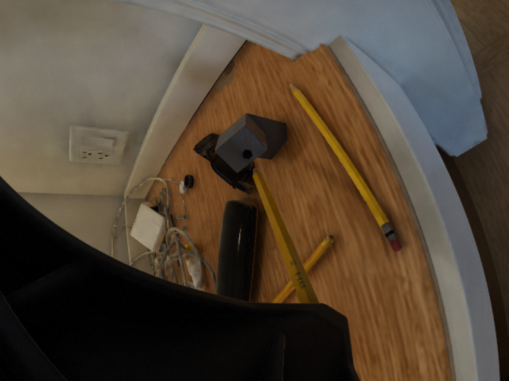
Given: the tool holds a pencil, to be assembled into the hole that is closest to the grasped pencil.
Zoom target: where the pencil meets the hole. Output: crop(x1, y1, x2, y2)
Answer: crop(200, 110, 300, 210)
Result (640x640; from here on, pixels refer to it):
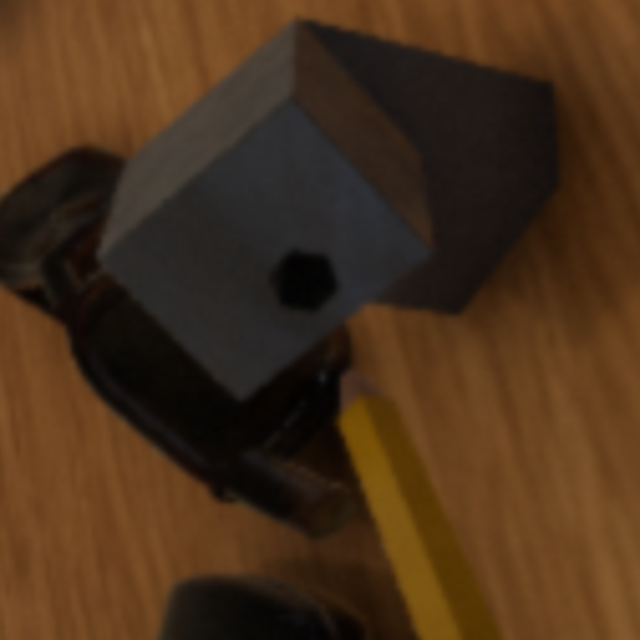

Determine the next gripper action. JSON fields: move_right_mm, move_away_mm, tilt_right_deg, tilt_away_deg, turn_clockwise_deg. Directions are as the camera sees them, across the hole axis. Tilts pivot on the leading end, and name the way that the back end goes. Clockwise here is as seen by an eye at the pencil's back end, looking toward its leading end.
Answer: {"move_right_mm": -5.3, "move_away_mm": -8.4, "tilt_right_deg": -9, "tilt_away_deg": 3, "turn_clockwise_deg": 0}
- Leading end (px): [348, 370]
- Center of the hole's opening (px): [303, 281]
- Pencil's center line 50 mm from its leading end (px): [439, 589]
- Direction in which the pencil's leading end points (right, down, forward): [-0.17, -0.48, 0.86]
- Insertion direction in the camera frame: [-0.01, -0.53, 0.85]
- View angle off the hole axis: 24 degrees
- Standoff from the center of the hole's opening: 7.2 mm
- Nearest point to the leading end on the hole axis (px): [303, 306]
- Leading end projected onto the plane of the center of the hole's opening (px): [347, 344]
